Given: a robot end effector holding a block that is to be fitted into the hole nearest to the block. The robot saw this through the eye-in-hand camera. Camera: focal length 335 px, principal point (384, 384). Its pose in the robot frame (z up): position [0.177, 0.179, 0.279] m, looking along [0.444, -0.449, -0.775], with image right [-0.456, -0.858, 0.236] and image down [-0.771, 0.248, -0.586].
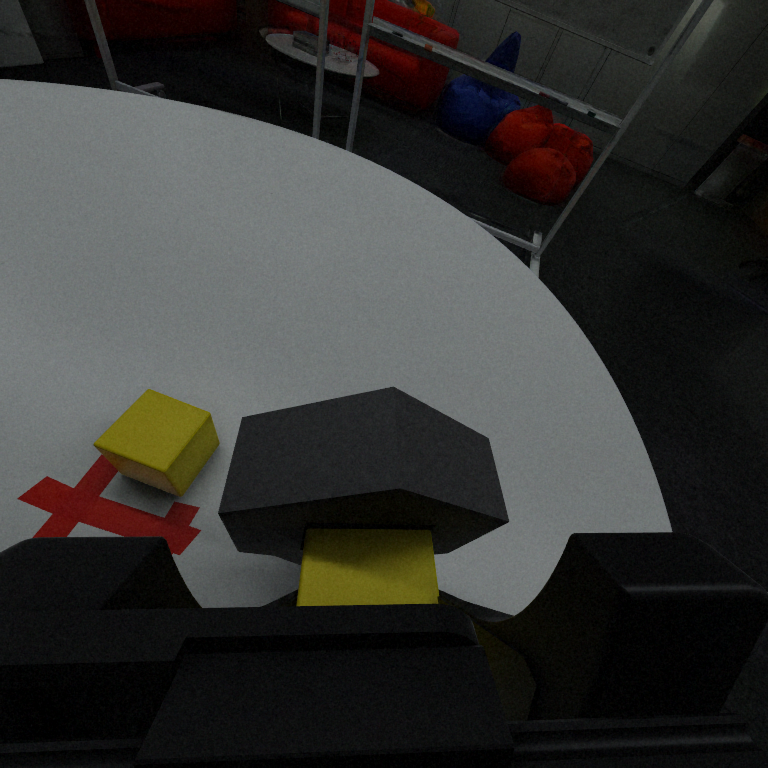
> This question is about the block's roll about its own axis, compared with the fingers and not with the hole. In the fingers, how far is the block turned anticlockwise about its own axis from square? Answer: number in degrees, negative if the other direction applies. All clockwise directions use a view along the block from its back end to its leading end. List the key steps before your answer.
Across its leading end, its midline runs from (306, 548) to (417, 550)
Square in the fingers, that would run from (306, 550) to (418, 548)
So it's rolled about 6° clockwise
Answer: -6
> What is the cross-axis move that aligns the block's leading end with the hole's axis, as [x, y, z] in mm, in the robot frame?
[0.4, 0.9, 0.4]
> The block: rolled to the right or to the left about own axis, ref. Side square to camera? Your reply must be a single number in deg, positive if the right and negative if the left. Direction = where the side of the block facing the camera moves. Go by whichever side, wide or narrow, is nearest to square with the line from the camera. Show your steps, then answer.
Across its leading end, its midline runs from (306, 548) to (417, 550)
Square to the camera, that would run from (307, 550) to (418, 547)
So it's rolled about 6° to the right
Answer: 6
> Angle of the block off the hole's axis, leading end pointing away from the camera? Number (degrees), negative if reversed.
8
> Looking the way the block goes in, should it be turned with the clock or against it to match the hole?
With it
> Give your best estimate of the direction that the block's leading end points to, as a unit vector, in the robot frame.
[0.88, -0.46, -0.14]
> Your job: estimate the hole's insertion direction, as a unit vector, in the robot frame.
[0.90, -0.44, 0.00]
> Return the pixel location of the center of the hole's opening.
(361, 539)
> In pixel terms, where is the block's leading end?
(363, 549)
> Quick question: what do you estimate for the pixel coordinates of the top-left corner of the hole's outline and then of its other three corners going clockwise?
(305, 522), (436, 525), (401, 551), (299, 550)
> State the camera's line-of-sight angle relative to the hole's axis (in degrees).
78 degrees
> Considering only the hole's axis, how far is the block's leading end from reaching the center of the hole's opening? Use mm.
4.1 mm
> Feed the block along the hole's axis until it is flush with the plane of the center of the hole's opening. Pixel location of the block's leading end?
(363, 539)
